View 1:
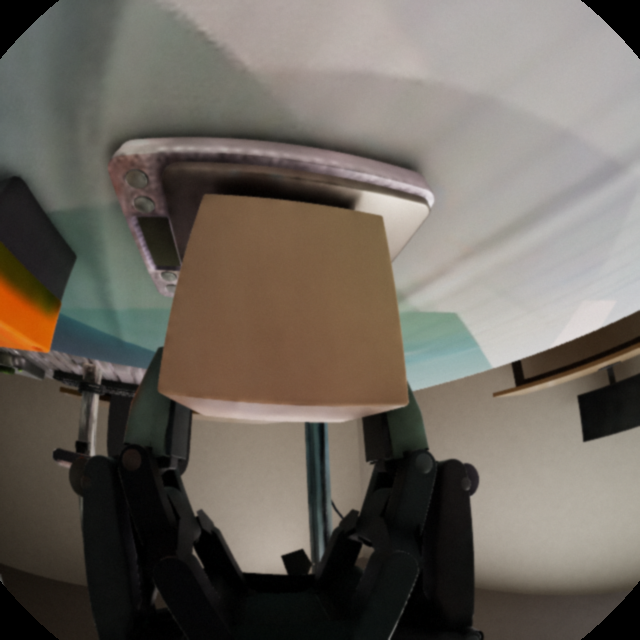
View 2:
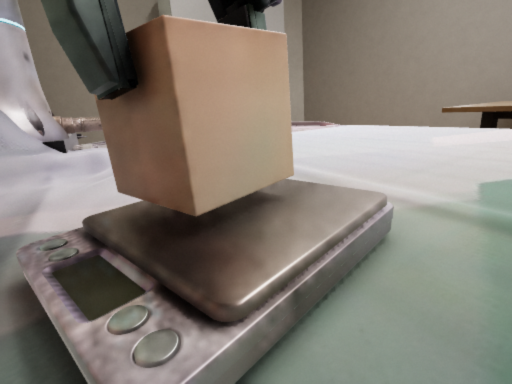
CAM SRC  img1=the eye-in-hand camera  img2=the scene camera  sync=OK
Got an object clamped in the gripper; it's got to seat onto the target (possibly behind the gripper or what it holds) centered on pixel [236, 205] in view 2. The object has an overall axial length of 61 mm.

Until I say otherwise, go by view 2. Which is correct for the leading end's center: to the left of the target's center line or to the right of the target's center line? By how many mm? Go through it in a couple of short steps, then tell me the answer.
Leading end at (207, 184), target at (236, 205)
Gap along the axis ≈ 8.2 mm
Pushed straight on, it lands at (208, 200)
Its miss has a component of 26.4 px to the left
Scale that way ≈ 2.16 px/mm
Offset = 26.4 / 2.16 = 12.2 mm
So: Left, 12.2 mm
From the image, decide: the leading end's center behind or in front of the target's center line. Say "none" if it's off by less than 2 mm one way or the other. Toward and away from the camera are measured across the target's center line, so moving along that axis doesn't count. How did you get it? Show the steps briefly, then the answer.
View 2: leading end at (207, 184), target at (236, 205)
View 1: leading end at (285, 255), target at (284, 263)
Let g be the gap along the axis, d the offset away from view 2's camera, and s the offset to the right in view 2
s ≈ -12.2 mm
In view 2 it looks 11.3 mm out along the axis: 0.95 g + 0.32 d + 0.02 s = 11.3
In view 1 it looks 0.1 mm across the axis (right is positive): 0.72 d + 0.7 s = 0.1
Solving: g = 8.1 mm, d = 12.0 mm
So: Behind
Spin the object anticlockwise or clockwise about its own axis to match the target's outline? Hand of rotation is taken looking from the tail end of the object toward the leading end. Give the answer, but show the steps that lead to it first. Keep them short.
Across its leading end, its midline runs from (150, 203) to (248, 170)
Matched to the target, that would run from (149, 203) to (249, 170)
So it's rolled about 2° anticlockwise
So: Clockwise
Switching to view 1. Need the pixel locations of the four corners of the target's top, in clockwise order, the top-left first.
(155, 168), (437, 207), (351, 314), (193, 304)
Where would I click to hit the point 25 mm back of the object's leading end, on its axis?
(282, 312)
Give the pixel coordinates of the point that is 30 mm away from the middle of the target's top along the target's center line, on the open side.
(283, 323)
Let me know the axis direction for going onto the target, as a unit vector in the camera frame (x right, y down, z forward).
[-0.04, -0.92, 0.40]
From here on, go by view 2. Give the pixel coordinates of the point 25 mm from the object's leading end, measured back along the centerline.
(199, 130)
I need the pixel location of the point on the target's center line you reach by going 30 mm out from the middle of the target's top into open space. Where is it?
(229, 137)
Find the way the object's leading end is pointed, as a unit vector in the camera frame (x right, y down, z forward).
[0.08, 0.95, 0.30]
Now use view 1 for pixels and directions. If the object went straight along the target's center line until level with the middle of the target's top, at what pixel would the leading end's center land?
(285, 239)
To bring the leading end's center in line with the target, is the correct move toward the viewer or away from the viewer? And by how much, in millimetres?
Away, 17.1 mm
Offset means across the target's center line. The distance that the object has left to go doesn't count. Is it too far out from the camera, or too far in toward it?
Too far in toward the camera, 17.1 mm.
